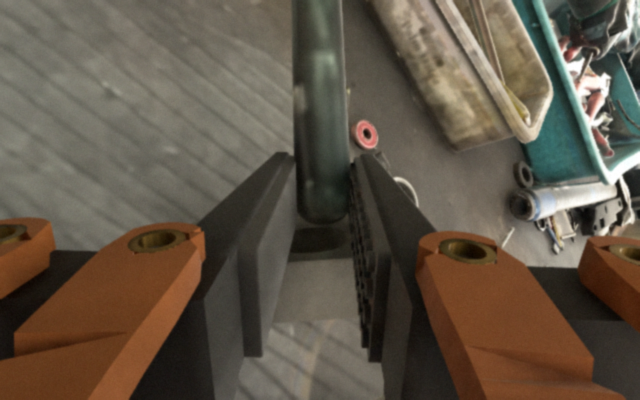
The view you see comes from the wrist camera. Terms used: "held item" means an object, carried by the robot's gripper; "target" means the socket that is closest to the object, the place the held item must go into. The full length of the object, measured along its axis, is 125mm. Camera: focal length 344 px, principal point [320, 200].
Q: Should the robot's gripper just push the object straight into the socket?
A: Not yet. Swing the object's tail end 3° further from the camera, pivoting on its leading end. Move the object 4.2 mm to the left and 8.4 mm nearer to the camera. Then slide it straight in.
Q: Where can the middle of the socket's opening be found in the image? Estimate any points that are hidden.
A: [311, 239]
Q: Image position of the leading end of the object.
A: [324, 223]
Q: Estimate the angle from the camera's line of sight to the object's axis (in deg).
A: 63°
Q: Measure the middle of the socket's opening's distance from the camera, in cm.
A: 10.4 cm
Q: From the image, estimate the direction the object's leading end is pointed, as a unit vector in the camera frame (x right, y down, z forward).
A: [0.06, 0.92, 0.38]
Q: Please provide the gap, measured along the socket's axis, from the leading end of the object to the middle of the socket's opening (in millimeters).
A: 1.3 mm
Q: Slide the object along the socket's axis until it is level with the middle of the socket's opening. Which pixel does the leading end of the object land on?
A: [324, 227]
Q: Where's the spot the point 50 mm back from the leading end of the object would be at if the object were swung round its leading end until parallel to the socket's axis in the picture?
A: [316, 55]
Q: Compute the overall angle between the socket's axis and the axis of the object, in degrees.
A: 3°
